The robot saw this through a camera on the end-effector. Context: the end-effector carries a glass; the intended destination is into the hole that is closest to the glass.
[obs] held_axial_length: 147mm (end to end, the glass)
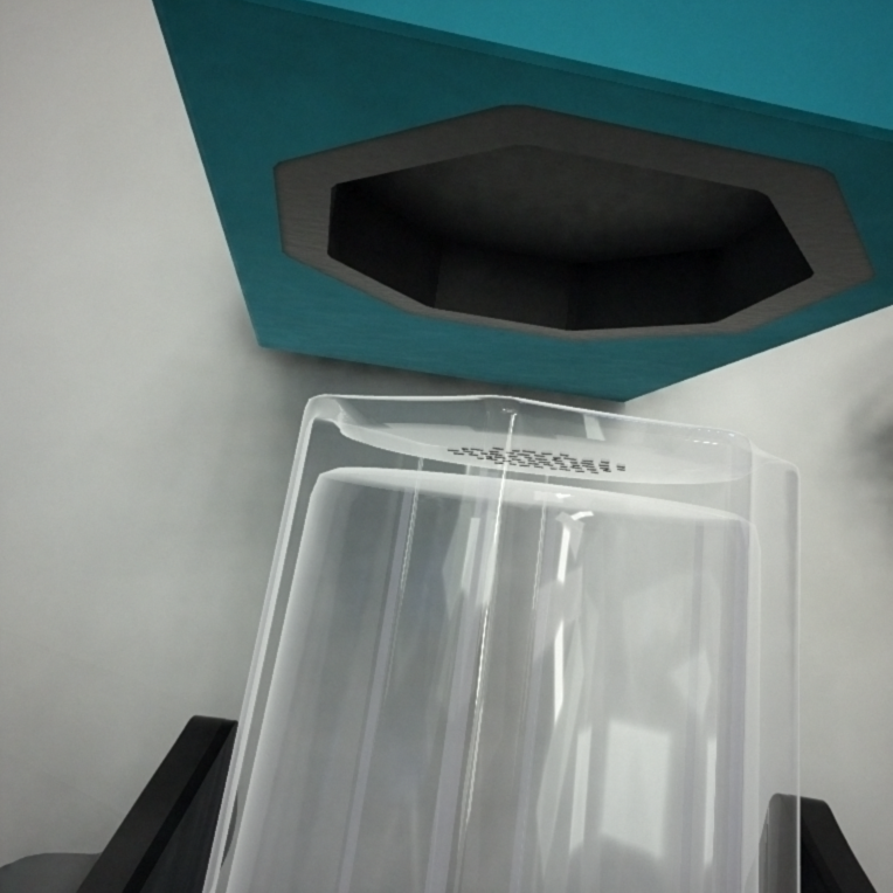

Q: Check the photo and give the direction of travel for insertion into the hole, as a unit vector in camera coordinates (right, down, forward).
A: [0.12, -0.99, 0.11]
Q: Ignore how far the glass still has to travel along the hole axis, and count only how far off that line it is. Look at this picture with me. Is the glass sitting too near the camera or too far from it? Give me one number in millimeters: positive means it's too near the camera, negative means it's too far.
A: +7 mm
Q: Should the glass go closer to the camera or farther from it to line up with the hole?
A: Farther
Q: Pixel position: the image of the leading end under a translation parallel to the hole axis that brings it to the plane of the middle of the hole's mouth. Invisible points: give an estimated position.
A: [558, 248]
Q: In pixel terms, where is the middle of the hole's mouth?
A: [553, 264]
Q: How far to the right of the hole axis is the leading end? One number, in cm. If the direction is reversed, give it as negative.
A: 0.0
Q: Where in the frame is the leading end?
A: [537, 439]
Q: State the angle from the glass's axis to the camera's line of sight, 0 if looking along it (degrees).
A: 83
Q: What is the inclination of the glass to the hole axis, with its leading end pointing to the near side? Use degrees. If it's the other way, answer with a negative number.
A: +1
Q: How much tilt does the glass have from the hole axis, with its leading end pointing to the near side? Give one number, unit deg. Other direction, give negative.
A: +1
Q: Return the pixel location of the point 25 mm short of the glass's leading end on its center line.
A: [517, 615]
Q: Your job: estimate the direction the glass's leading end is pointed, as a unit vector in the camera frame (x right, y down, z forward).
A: [0.12, -0.99, 0.10]
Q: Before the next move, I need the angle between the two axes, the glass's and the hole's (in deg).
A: 1
